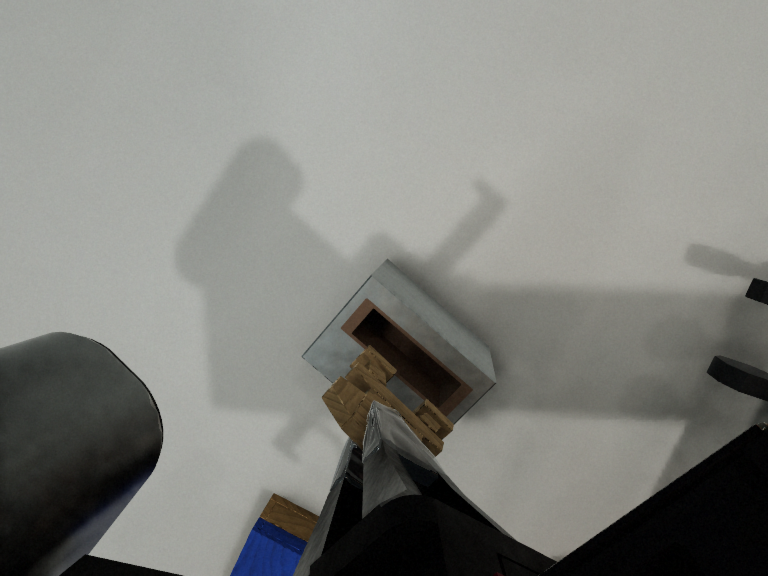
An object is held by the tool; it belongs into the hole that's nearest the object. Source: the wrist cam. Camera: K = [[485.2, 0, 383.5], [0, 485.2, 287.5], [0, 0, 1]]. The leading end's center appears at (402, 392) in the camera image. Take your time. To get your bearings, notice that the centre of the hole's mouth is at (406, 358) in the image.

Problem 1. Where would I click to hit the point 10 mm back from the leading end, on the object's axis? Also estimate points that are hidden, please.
(397, 404)
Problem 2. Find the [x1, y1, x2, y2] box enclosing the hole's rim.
[351, 308, 461, 408]
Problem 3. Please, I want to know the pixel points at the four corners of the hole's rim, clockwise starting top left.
(373, 308), (461, 384), (438, 408), (351, 333)
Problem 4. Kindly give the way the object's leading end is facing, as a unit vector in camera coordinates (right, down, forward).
[0.24, -0.23, 0.94]
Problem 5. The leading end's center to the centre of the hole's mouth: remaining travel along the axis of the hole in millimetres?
18 mm
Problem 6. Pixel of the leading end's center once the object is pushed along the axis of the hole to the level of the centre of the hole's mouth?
(407, 376)
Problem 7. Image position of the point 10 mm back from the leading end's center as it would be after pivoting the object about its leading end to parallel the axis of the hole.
(400, 403)
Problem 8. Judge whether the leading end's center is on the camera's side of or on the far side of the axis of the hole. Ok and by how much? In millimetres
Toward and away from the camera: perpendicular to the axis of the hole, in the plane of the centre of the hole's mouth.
far side, 8 mm
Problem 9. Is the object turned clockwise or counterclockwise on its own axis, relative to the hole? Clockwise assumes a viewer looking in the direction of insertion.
clockwise
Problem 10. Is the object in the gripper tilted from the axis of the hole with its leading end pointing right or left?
right
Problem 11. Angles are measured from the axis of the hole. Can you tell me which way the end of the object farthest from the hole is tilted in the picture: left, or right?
Left
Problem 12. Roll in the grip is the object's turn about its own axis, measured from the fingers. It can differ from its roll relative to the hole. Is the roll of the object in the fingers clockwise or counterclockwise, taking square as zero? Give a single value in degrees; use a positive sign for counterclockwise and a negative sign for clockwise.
-1
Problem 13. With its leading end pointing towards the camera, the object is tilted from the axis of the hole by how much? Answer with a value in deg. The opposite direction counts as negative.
3
